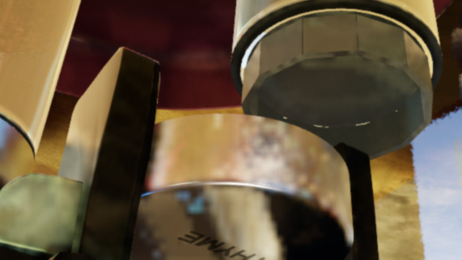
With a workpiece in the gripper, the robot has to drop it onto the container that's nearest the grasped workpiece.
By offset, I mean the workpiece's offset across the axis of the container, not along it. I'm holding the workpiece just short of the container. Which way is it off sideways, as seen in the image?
Left.
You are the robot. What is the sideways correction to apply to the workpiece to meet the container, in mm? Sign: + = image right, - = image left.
+20.2 mm
